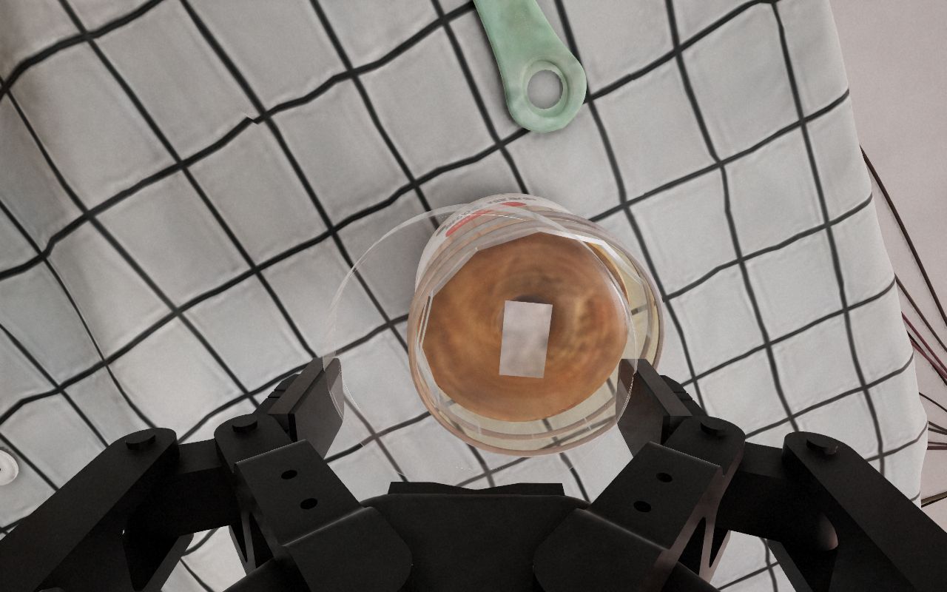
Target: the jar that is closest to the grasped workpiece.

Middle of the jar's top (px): (539,350)
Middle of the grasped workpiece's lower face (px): (479,349)
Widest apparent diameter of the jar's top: 263 px
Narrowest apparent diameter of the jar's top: 229 px
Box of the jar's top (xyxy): [408, 221, 666, 458]
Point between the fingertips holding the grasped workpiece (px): (479,380)
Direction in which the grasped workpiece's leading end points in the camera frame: [0.02, -0.33, 0.94]
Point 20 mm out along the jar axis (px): (554,382)
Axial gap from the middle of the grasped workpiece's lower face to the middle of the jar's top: 9.1 mm
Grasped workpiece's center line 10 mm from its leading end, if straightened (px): (483,365)
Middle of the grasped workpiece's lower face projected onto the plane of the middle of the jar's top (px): (476,336)
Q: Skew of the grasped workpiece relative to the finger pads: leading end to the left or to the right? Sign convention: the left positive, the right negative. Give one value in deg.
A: 0
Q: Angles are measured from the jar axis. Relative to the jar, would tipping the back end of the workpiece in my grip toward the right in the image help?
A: Yes
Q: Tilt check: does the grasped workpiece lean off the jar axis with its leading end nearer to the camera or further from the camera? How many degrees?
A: Further, 3°
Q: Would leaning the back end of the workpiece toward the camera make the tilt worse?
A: Yes
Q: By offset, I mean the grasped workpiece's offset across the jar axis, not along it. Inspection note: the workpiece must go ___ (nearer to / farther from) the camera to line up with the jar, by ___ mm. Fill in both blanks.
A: Farther from, 11.9 mm
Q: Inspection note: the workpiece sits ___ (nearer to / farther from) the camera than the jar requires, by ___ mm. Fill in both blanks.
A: Nearer to, 11.9 mm
